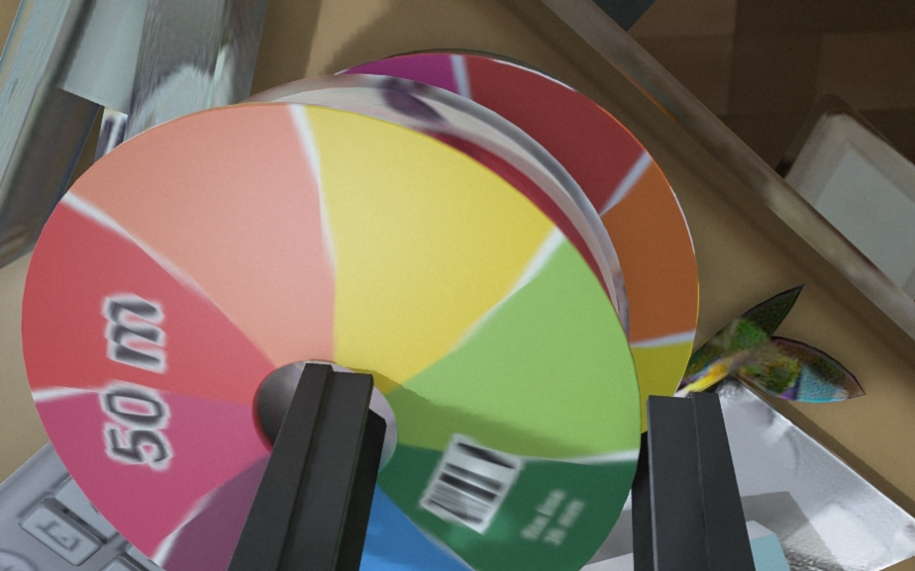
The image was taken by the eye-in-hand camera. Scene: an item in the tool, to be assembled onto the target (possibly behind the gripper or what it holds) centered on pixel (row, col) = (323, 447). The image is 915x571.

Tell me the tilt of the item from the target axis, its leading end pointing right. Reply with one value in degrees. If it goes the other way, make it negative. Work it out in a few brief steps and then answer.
Leading end at [381, 331]
10 mm back along its center line: [369, 351]
If it were straight, that would be at [374, 349]
The difference has a component of 5.0 px left
At about 4.42 px/mm, that's 5.0 / 4.42 = 1.1 mm
Its back end leans asin(1.1 / 10) = 6° that way, so its leading end points right
Answer: 6
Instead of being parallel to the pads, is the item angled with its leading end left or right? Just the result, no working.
right
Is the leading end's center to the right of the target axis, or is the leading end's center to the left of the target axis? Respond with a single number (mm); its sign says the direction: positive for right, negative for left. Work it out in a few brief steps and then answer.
Leading end at [381, 331], target at [447, 323]
Gap along the axis ≈ 9.7 mm
Pushed straight on, it lands at [386, 316]
Its miss has a component of 61.1 px left
Scale that way ≈ 3.92 px/mm
Offset = 61.1 / 3.92 = 15.6 mm
Answer: -15.6
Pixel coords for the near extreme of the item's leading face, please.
[432, 84]
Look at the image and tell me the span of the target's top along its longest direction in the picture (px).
512 px
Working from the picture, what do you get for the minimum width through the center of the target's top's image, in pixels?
469 px
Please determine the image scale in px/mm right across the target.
3.9
